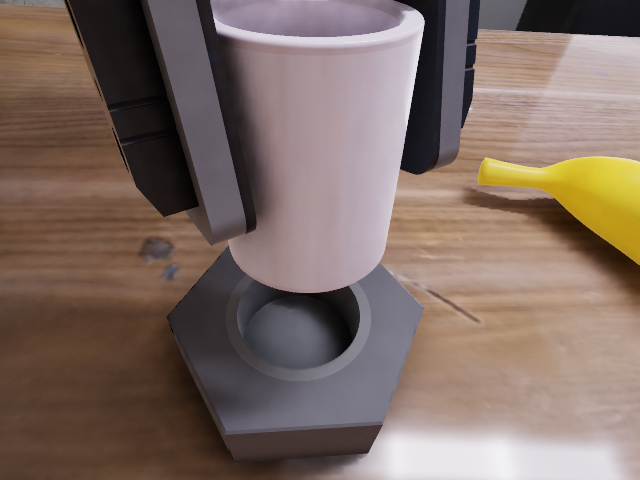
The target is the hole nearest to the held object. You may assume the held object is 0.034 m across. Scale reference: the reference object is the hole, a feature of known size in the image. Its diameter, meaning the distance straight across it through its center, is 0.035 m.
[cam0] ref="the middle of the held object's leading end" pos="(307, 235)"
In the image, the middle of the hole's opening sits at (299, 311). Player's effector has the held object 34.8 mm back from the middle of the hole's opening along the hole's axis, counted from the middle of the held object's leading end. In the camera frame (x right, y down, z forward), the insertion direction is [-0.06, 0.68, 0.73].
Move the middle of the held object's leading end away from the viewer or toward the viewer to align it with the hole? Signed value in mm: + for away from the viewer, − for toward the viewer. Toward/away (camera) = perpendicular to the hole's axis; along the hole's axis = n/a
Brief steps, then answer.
Lower end at (307, 235), hole at (299, 311)
Gap along the axis ≈ 34.8 mm
Pushed straight in, it lands at (303, 320)
Its miss has a component of 9.0 px toward the viewer
Scale that way ≈ 3.03 px/mm
Offset = 9.0 / 3.03 = 3.0 mm
=> 3.0
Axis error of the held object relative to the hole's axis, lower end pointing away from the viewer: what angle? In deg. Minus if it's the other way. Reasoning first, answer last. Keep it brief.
Lower end at (307, 235)
30 mm back along its center line: (308, 101)
If it were straight, that would be at (314, 111)
The difference has a component of 10.3 px away from the viewer
At about 3.06 px/mm, that's 10.3 / 3.06 = 3.4 mm
Its top leans asin(3.4 / 30) = 7° that way, so its lower end points toward the viewer
=> -7
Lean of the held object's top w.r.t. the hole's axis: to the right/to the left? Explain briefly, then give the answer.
Lower end at (307, 235)
30 mm back along its center line: (308, 101)
If it were straight, that would be at (314, 111)
The difference has a component of 6.4 px to the left
At about 5.98 px/mm, that's 6.4 / 5.98 = 1.1 mm
Its top leans asin(1.1 / 30) = 2° that way, so its lower end points to the right
=> Left
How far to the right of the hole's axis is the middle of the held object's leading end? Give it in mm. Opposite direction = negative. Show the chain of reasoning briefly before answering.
Lower end at (307, 235), hole at (299, 311)
Gap along the axis ≈ 34.8 mm
Pushed straight in, it lands at (303, 320)
Its miss has a component of 4.4 px to the right
Scale that way ≈ 3.52 px/mm
Offset = 4.4 / 3.52 = 1.2 mm
=> 1.2
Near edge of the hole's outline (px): (296, 369)
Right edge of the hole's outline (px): (359, 313)
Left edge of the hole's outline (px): (237, 308)
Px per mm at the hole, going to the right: 3.5
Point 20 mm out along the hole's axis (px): (301, 267)
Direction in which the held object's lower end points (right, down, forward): [-0.02, 0.76, 0.65]
